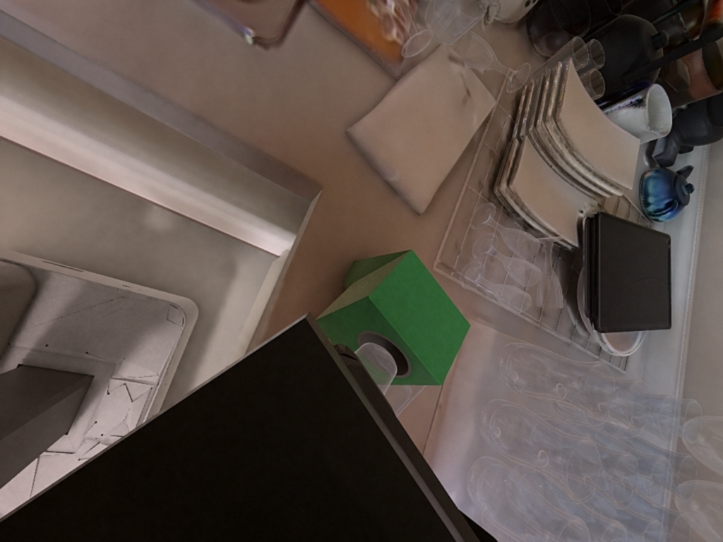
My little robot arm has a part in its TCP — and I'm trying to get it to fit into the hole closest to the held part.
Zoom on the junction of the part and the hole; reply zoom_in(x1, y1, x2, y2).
zoom_in(320, 310, 430, 420)
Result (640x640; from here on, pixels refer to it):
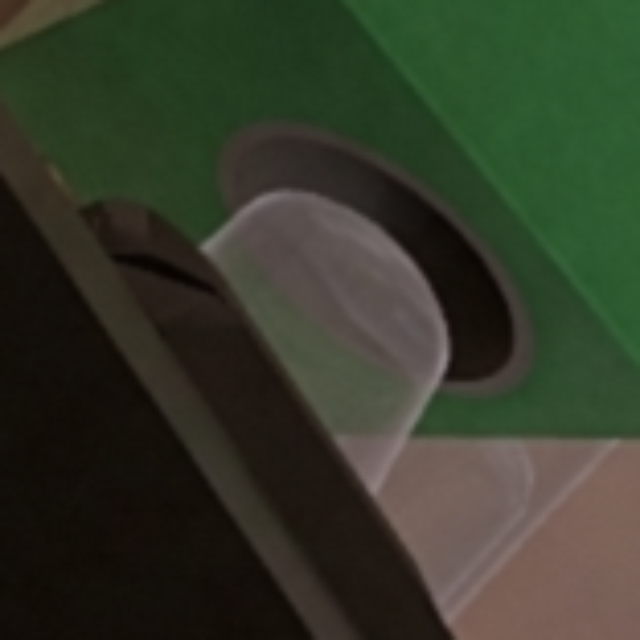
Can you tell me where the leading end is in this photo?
(341, 291)
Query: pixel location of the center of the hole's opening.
(367, 261)
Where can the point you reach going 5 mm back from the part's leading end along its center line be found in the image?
(314, 324)
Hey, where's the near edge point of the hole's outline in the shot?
(416, 192)
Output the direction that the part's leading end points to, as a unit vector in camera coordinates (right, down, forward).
[0.56, -0.40, 0.72]
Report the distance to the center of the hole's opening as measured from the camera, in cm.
15.8 cm
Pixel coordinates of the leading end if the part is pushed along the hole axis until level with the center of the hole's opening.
(353, 274)
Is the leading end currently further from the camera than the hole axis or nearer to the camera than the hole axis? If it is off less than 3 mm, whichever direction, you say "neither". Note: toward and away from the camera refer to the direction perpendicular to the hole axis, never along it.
Further
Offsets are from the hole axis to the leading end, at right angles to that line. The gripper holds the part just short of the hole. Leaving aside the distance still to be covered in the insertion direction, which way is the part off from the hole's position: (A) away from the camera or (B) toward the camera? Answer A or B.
A
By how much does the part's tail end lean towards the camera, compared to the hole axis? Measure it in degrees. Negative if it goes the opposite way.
+10
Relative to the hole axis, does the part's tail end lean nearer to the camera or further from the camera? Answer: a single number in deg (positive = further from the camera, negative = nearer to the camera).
-10
